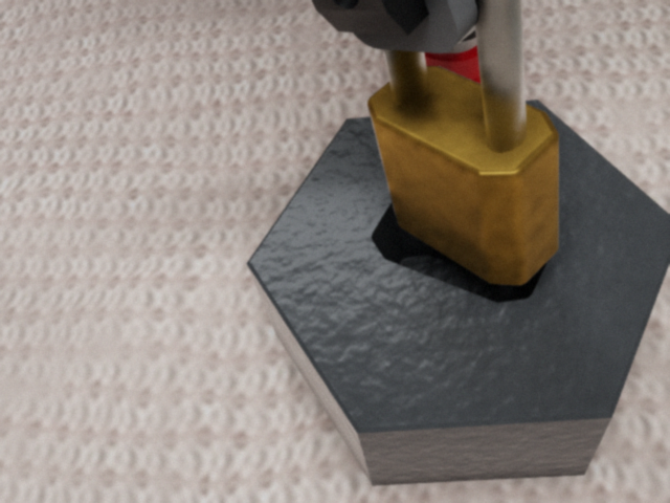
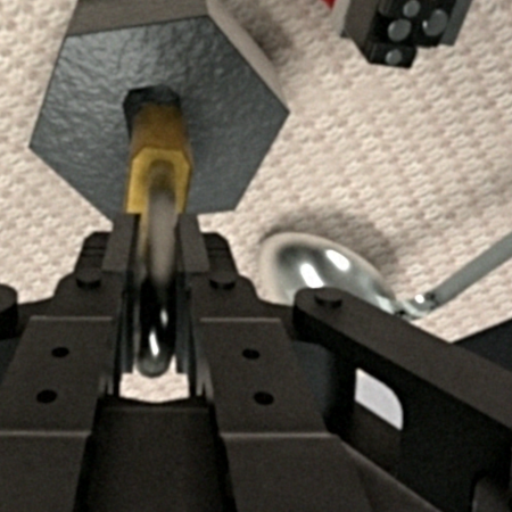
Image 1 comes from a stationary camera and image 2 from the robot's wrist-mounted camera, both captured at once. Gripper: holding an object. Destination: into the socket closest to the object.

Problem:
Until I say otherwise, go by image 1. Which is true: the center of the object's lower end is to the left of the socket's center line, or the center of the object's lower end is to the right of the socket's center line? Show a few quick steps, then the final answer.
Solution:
Leading end at [472, 228], socket at [458, 243]
Gap along the axis ≈ 8.1 mm
Pushed straight in, it lands at [471, 249]
Its miss has a component of 12.4 px to the right
Scale that way ≈ 4.64 px/mm
Offset = 12.4 / 4.64 = 2.7 mm
Answer: Right
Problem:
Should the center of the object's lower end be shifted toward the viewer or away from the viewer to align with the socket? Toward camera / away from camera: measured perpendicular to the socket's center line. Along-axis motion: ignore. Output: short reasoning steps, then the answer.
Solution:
Image 1: leading end at [472, 228], socket at [458, 243]
Image 2: leading end at [156, 151], socket at [156, 131]
Let g be the gap along the axis, d the offset away from image 1's camera, and s the offset to the right in image 1
s ≈ 2.7 mm
In image 1 it looks 3.3 mm out along the axis: 0.56 g + 0.83 d - 0.01 s = 3.3
In image 2 it looks 7.0 mm out along the axis: 0.55 g - 0.46 d + 0.7 s = 7.0
Solving: g = 8.1 mm, d = -1.4 mm
Answer: Away
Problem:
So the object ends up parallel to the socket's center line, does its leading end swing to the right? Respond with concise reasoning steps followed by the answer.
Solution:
Leading end at [472, 228]
30 mm back along its center line: [457, 120]
If it were straight, that would be at [476, 130]
The difference has a component of 18.8 px to the left
At about 5.71 px/mm, that's 18.8 / 5.71 = 3.3 mm
Its rear end leans asin(3.3 / 30) = 6° that way, so its leading end points to the right
Answer: No
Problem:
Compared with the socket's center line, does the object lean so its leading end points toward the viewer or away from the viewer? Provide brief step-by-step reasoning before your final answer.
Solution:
If it were straight, the object would be seen about 35° from end-on
It's seen about 40° from end-on
Its rear end leans 40 - 35 = 5° away from the viewer, so its leading end points toward the viewer
Answer: Toward
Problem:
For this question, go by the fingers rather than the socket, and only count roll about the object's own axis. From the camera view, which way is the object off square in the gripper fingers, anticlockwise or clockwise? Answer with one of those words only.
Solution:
clockwise
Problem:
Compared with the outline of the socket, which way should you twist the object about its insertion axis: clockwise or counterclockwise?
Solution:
Twist it counterclockwise.
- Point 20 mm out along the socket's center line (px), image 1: [459, 187]
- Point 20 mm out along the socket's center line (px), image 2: [155, 165]
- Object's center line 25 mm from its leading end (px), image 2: [156, 189]
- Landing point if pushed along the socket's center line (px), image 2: [157, 138]
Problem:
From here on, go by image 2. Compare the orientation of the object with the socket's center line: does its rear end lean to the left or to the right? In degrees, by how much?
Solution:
1° right
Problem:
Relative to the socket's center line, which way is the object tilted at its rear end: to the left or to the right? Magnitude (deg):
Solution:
1° right
